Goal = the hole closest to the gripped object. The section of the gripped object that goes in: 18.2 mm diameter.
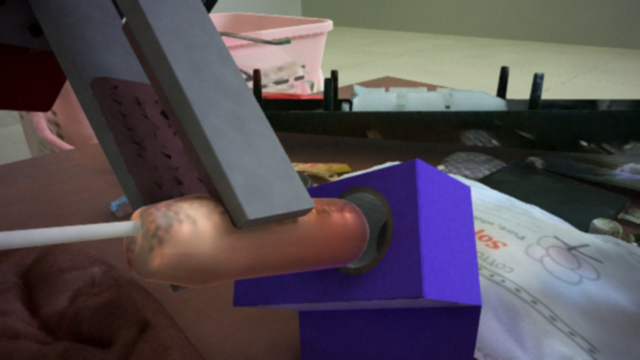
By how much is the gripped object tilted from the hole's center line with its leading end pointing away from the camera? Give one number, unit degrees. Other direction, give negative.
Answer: 6
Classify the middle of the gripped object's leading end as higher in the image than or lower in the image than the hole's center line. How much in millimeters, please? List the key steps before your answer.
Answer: Leading end at (351, 231), hole at (355, 229)
Gap along the axis ≈ 1.7 mm
Pushed straight in, it lands at (355, 232)
Its miss has a component of 3.1 px down in the image
Scale that way ≈ 3.55 px/mm
Offset = 3.1 / 3.55 = 0.9 mm
Answer: 0.9 mm lower
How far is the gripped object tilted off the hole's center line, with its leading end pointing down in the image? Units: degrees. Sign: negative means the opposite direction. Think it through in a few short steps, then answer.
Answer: Leading end at (351, 231)
50 mm back along its center line: (201, 242)
If it were straight, that would be at (198, 189)
The difference has a component of 49.5 px down in the image
At about 5.07 px/mm, that's 49.5 / 5.07 = 9.8 mm
Its rear end leans asin(9.8 / 50) = 11° that way, so its leading end points up in the image
Answer: -11
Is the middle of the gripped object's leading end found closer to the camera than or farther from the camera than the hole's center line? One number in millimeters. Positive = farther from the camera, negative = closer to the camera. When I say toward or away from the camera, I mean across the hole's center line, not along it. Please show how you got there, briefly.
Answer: Leading end at (351, 231), hole at (355, 229)
Gap along the axis ≈ 1.7 mm
Pushed straight in, it lands at (355, 232)
Its miss has a component of 0.4 px closer to the camera
Scale that way ≈ 2.74 px/mm
Offset = 0.4 / 2.74 = 0.1 mm
Answer: -0.1
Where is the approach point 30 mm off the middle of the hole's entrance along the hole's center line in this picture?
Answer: (277, 207)
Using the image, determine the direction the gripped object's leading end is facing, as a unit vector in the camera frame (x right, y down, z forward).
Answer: [0.64, 0.04, 0.77]
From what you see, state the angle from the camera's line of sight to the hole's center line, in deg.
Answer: 40
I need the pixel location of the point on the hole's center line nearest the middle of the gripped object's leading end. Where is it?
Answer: (352, 228)
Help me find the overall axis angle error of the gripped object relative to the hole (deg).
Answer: 13
